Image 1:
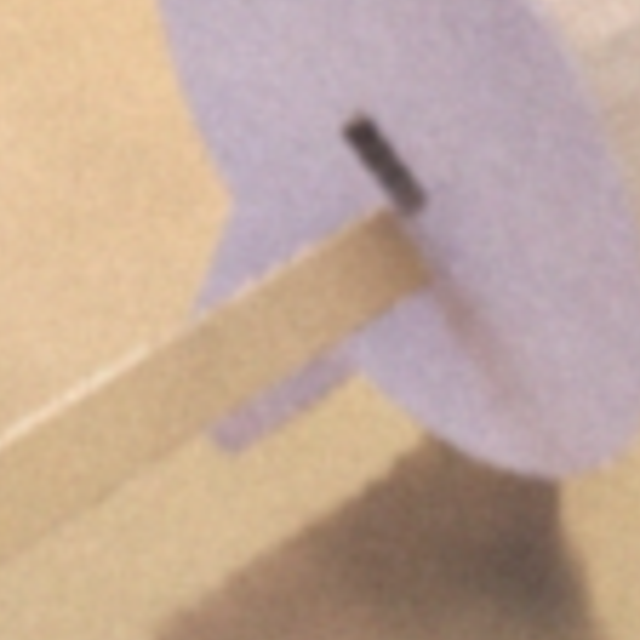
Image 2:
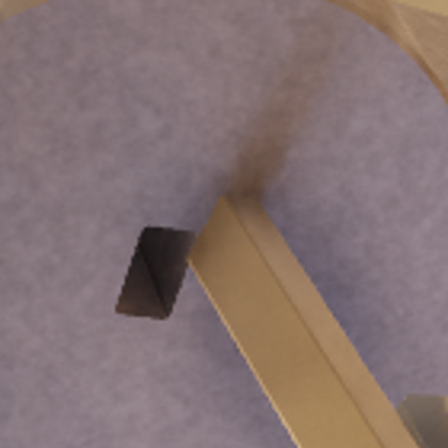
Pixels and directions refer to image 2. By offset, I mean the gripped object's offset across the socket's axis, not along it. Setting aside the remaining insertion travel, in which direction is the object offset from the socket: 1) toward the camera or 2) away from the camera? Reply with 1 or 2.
1
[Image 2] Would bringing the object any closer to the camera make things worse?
Yes
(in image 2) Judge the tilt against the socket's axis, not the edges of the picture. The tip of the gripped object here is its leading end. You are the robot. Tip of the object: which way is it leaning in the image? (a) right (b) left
b
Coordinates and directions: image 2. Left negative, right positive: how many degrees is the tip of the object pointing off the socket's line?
-5.9°
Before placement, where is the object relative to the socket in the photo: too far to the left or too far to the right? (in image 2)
It's too far to the right.
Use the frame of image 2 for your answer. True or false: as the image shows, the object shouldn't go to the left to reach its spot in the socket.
False
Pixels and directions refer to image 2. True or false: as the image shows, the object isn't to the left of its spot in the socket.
True
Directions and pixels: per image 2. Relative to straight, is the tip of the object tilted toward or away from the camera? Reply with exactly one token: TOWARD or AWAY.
TOWARD
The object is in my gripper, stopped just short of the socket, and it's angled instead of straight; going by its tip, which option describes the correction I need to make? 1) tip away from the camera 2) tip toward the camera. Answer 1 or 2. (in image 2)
1
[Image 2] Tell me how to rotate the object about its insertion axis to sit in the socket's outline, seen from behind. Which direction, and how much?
Counterclockwise, 9.9 degrees
